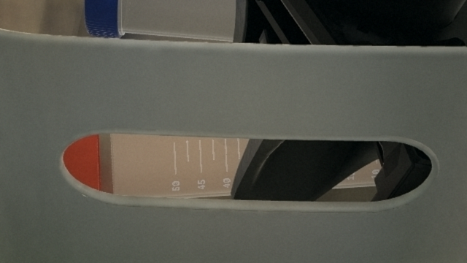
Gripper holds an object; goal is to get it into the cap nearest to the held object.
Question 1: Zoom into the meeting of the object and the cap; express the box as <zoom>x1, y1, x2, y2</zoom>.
<zoom>10, 10, 250, 250</zoom>
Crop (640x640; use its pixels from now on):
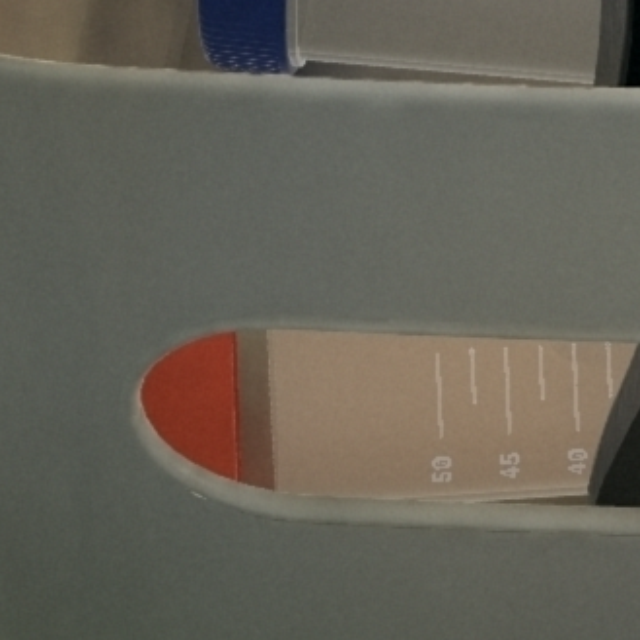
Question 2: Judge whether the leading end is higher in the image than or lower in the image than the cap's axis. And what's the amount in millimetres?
lower, 1.0 mm
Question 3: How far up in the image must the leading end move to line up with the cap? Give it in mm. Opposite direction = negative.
1.0
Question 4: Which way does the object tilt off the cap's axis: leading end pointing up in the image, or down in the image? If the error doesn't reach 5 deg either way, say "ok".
ok
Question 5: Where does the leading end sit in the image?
[273, 392]
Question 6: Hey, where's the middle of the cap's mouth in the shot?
[235, 386]
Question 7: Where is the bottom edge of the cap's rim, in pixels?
[240, 515]
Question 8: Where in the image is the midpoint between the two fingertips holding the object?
[635, 434]
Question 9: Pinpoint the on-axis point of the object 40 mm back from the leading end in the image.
[593, 376]
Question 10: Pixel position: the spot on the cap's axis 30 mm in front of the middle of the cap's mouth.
[475, 377]
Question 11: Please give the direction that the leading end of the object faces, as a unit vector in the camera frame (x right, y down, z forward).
[-0.99, 0.05, -0.10]
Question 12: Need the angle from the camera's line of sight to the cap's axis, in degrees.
89 deg
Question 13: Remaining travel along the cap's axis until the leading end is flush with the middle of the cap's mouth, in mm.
4.6 mm
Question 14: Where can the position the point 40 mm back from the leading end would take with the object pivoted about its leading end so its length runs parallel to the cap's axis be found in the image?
[592, 381]
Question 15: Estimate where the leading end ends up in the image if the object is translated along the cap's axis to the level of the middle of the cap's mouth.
[235, 394]
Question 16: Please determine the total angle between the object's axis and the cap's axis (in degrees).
1 deg
